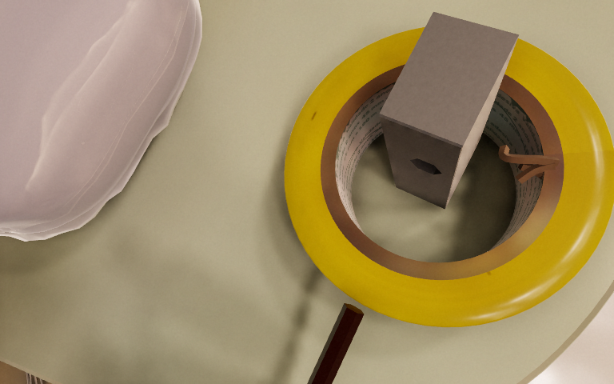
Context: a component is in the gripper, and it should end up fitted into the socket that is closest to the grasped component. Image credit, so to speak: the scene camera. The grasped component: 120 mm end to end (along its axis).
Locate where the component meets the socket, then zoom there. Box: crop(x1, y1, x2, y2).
crop(220, 84, 520, 384)
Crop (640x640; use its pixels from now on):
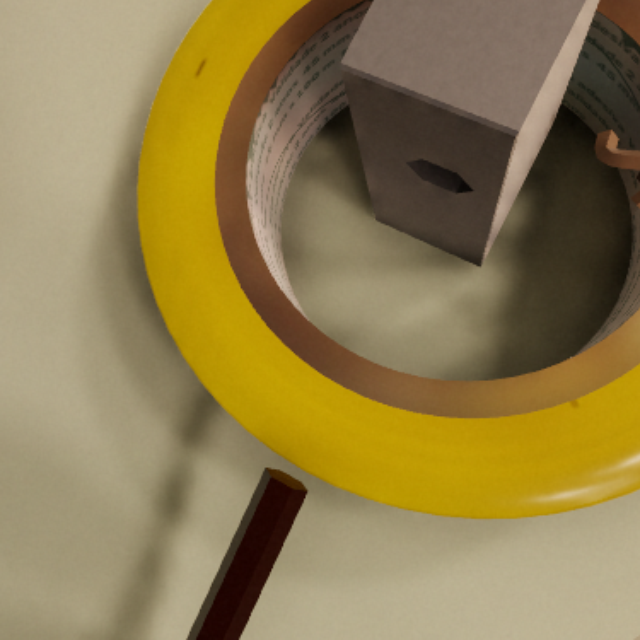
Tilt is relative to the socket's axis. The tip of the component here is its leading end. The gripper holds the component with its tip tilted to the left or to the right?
The tip is tilted to the left.
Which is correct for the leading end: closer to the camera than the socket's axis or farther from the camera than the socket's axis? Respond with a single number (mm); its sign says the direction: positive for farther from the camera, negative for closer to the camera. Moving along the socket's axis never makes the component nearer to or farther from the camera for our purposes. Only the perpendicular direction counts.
0
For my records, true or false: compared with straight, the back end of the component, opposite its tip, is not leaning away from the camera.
False
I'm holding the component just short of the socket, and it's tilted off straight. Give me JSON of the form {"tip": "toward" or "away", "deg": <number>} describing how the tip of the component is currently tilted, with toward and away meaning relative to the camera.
{"tip": "toward", "deg": 8}
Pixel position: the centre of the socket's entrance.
(439, 176)
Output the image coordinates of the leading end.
(286, 478)
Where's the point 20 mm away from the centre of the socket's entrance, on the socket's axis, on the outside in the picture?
(384, 283)
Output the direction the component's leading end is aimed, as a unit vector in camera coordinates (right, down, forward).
[0.41, -0.91, -0.03]
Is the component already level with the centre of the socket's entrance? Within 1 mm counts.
No
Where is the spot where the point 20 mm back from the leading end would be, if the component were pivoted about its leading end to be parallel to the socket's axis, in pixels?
(227, 594)
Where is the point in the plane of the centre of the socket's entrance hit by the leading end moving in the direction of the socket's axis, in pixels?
(440, 177)
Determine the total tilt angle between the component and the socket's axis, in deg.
8 degrees
